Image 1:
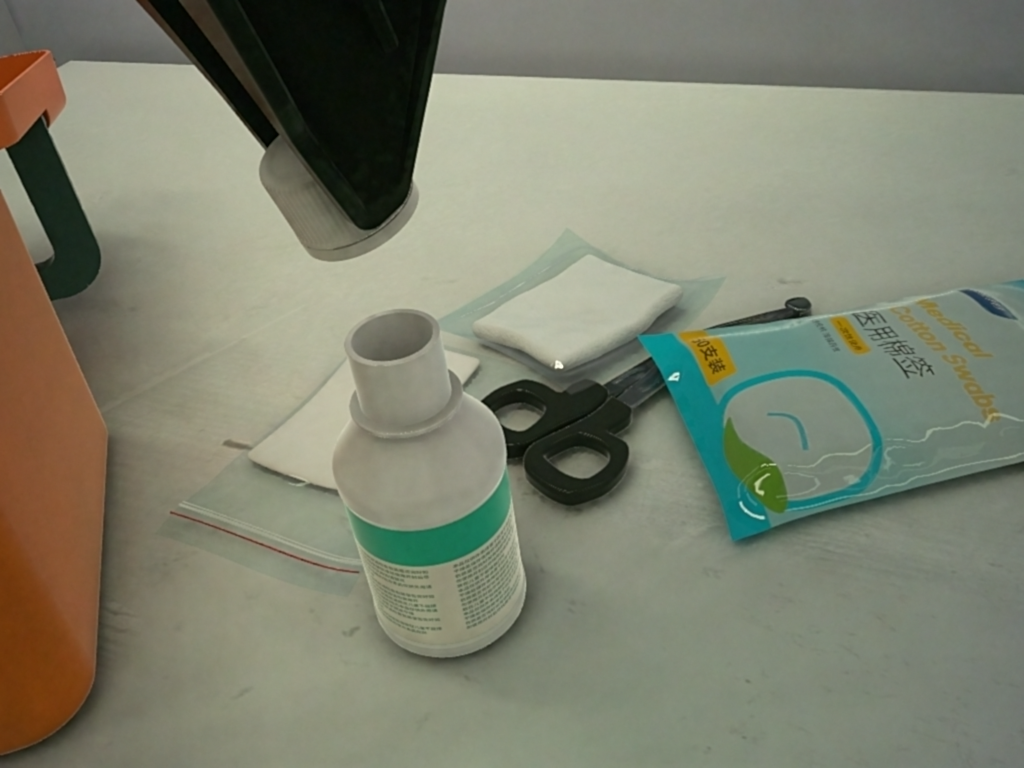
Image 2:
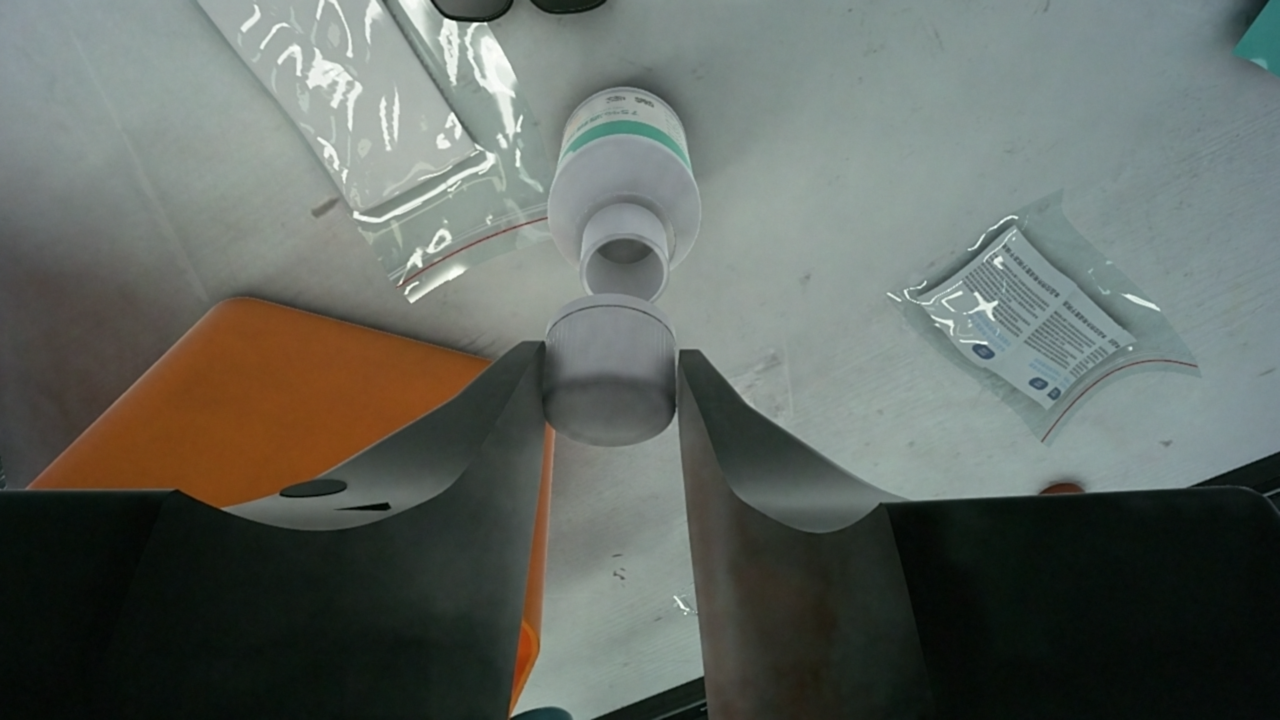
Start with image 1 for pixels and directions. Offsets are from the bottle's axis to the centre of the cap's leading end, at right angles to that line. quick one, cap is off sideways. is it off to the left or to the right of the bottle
to the left
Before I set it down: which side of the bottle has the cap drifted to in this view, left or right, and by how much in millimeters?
Left, 0.8 millimeters
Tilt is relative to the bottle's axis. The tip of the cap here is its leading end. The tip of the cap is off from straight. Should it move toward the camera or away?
toward
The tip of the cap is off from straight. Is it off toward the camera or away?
away
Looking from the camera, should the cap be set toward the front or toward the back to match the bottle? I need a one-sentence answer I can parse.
It should be set toward the front.
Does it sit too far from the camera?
Yes.
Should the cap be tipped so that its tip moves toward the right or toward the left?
Its tip should move toward the left.
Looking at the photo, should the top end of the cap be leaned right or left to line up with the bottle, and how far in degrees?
Right, 16°
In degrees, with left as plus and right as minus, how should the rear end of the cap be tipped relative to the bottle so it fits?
-16°
